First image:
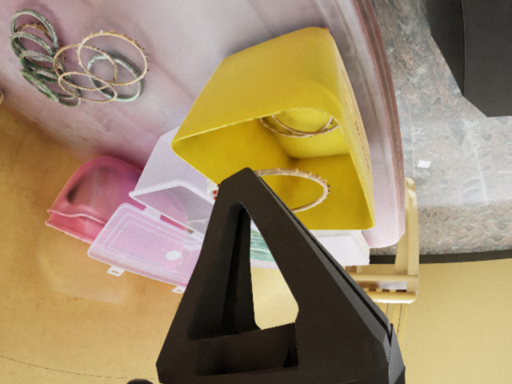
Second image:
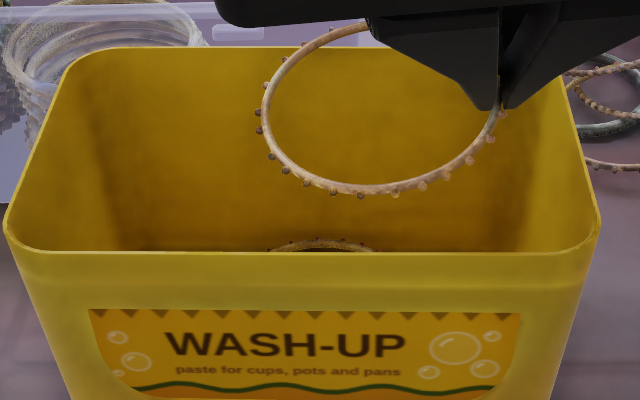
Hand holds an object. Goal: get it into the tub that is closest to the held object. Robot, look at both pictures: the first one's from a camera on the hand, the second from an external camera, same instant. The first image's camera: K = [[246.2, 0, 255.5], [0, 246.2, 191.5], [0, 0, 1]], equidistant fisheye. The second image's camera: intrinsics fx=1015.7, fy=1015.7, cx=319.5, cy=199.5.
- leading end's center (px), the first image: (272, 194)
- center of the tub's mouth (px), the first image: (292, 195)
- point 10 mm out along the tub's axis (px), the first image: (289, 211)
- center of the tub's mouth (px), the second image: (303, 138)
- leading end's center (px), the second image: (379, 104)
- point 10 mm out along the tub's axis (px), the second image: (301, 102)
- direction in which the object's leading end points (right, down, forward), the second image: [0.16, 0.63, 0.76]
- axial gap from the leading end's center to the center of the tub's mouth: 7.9 mm
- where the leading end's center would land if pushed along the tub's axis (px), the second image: (379, 132)
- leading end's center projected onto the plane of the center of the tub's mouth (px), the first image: (274, 180)
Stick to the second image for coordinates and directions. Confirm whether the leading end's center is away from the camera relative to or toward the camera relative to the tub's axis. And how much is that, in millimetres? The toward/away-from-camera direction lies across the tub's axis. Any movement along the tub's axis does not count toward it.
away, 1.5 mm
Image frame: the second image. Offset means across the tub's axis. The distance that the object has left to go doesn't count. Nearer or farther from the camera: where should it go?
nearer
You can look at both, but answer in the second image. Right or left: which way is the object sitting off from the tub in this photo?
right
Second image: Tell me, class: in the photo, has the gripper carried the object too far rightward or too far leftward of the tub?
It has carried it too far rightward.
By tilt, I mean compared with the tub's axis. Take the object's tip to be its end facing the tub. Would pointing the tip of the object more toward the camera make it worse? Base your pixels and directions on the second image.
No
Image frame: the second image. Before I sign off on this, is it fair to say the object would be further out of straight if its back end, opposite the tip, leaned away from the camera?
No
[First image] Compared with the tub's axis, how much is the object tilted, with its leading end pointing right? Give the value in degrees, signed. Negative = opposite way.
-13
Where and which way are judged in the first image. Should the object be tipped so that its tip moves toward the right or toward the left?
Its tip should move toward the right.
